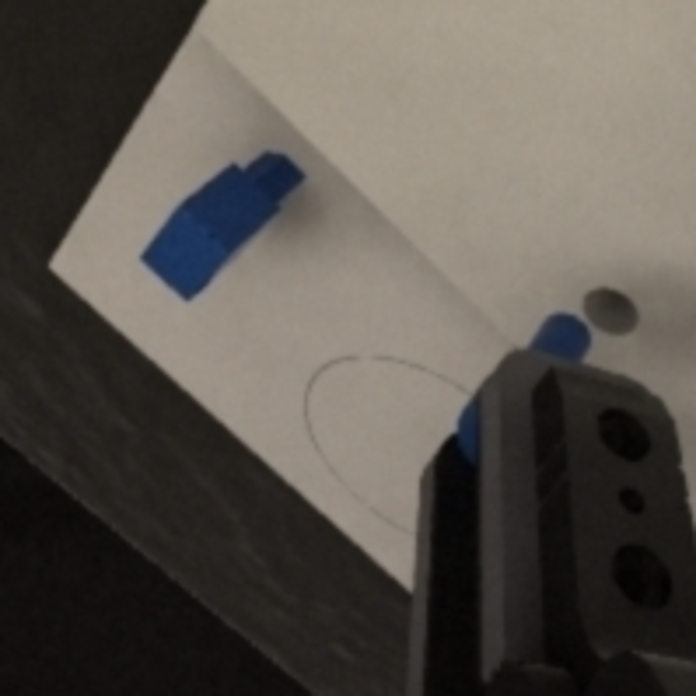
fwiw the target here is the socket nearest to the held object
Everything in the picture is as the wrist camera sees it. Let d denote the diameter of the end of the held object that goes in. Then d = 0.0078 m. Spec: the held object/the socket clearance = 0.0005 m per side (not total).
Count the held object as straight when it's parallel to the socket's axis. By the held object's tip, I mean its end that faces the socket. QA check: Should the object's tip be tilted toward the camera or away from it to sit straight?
The tip should be tilted 11° toward the camera.

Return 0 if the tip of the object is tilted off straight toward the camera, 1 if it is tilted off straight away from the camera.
1

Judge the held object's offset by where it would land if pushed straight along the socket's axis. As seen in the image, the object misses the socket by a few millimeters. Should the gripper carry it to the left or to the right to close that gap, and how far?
To the right, 3.9 mm

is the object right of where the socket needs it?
no
